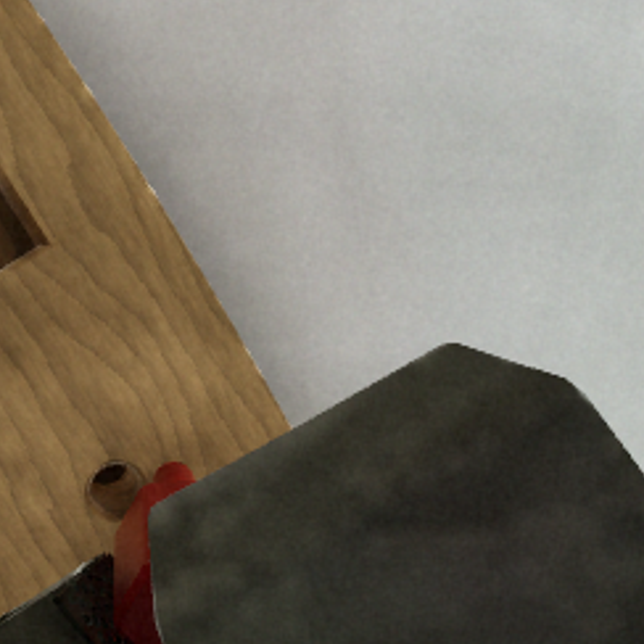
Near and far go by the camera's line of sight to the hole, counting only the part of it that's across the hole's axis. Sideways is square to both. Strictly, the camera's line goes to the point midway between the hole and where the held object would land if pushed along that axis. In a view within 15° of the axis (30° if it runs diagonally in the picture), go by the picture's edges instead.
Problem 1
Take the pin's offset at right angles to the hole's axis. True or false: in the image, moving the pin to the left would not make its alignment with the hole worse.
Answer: True
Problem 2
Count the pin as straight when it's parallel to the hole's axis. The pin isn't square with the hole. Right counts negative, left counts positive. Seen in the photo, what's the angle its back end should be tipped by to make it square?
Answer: -11.4°
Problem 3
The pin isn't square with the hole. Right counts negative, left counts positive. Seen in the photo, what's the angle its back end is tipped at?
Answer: 11.4°
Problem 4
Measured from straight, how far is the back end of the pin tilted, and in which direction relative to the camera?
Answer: 6.6°, away from the camera
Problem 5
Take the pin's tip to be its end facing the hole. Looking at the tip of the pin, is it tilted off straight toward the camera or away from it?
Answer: Toward
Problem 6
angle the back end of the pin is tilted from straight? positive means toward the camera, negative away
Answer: -6.6°
